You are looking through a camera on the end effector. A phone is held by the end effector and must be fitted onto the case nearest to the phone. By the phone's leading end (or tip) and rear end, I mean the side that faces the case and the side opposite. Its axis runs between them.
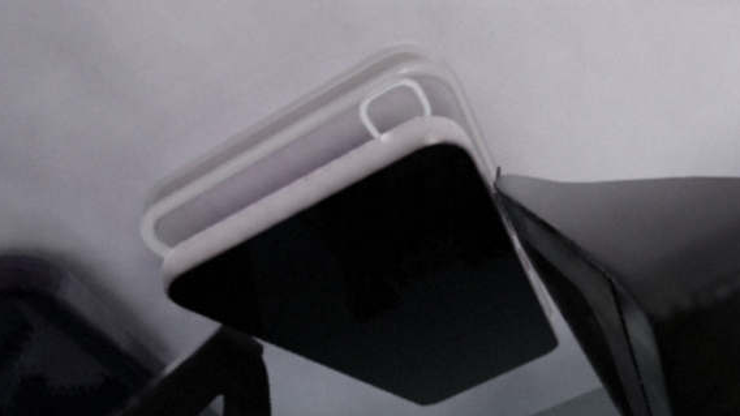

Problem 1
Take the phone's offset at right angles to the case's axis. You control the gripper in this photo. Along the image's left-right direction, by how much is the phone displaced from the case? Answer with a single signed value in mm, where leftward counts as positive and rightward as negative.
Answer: +1.0 mm
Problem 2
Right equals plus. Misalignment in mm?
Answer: -1.0 mm
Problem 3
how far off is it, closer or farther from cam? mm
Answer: farther, 3.9 mm
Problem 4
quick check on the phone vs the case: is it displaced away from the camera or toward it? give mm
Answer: away from the camera, 3.9 mm
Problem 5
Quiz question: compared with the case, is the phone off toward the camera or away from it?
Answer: Away from it
